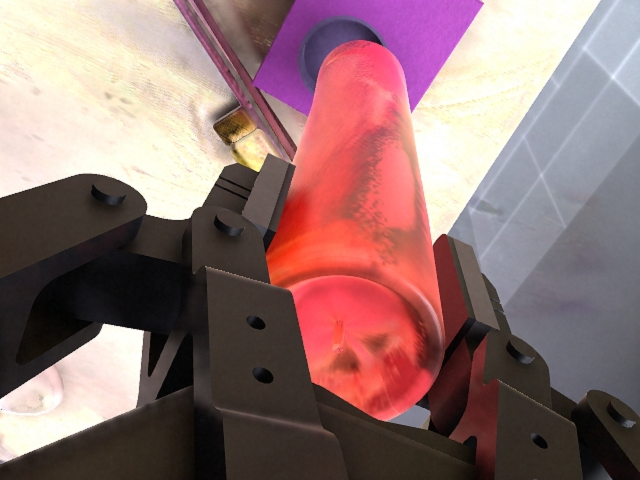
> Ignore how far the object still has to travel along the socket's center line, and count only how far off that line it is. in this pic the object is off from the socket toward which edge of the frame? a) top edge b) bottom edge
b
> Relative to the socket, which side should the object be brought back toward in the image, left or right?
Left
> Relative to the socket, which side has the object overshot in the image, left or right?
Right
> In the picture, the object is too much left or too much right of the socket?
Too much right
